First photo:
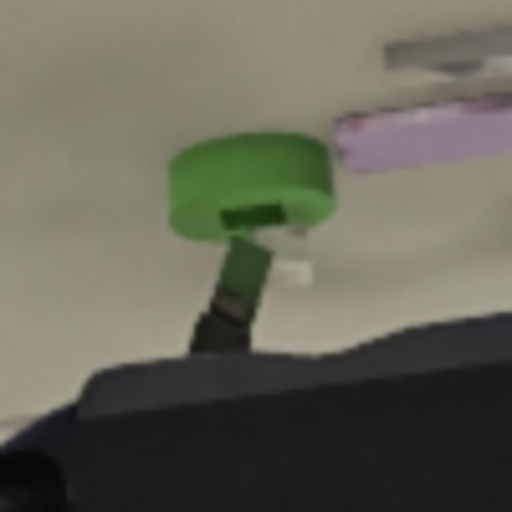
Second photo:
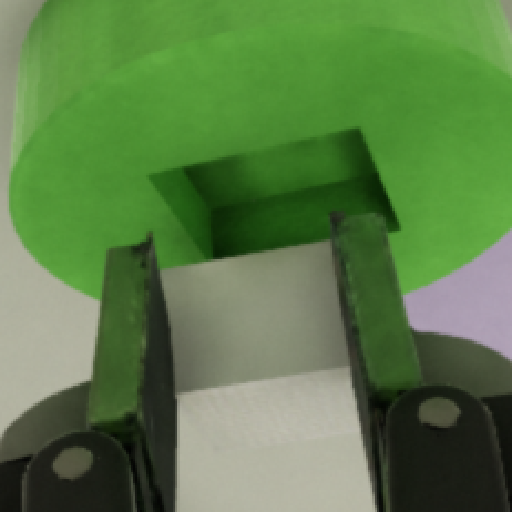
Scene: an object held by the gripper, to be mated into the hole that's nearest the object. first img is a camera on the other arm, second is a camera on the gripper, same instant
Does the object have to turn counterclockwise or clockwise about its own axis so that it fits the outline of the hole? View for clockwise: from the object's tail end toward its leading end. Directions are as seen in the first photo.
counterclockwise
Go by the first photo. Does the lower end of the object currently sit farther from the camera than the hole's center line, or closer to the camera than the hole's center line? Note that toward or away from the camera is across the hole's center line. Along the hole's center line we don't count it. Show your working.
The first photo: leading end at [279, 234], hole at [253, 216]
The second photo: leading end at [265, 290], hole at [280, 203]
Let g be the gap along the axis, d the offset away from the first photo's camera, and s the offset to the right in the first photo
s ≈ 13.1 mm
In the first photo it looks 9.3 mm out along the axis: 0.96 g + 0.27 d = 9.3
In the second photo it looks -4.5 mm across the axis (right is positive): -0.99 d + 0.13 s = -4.5
Solving: g = 7.9 mm, d = 6.3 mm
Answer: farther
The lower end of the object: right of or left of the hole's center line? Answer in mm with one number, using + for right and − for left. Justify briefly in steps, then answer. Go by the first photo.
Leading end at [279, 234], hole at [253, 216]
Gap along the axis ≈ 8.0 mm
Pushed straight in, it lands at [278, 217]
Its miss has a component of 24.8 px right
Scale that way ≈ 1.89 px/mm
Offset = 24.8 / 1.89 = 13.1 mm
Answer: +13.1
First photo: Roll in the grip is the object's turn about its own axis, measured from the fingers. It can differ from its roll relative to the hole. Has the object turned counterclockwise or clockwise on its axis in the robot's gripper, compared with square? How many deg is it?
7° counterclockwise
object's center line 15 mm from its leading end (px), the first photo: [283, 268]
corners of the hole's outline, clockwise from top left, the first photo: [218, 209], [282, 202], [286, 223], [224, 231]
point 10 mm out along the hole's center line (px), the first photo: [254, 238]
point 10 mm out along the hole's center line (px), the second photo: [288, 258]
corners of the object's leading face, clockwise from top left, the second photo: [160, 269], [341, 237], [361, 310], [199, 337]
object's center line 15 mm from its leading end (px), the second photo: [275, 379]
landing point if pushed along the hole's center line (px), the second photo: [260, 248]
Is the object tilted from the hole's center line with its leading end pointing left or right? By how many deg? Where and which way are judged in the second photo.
0°
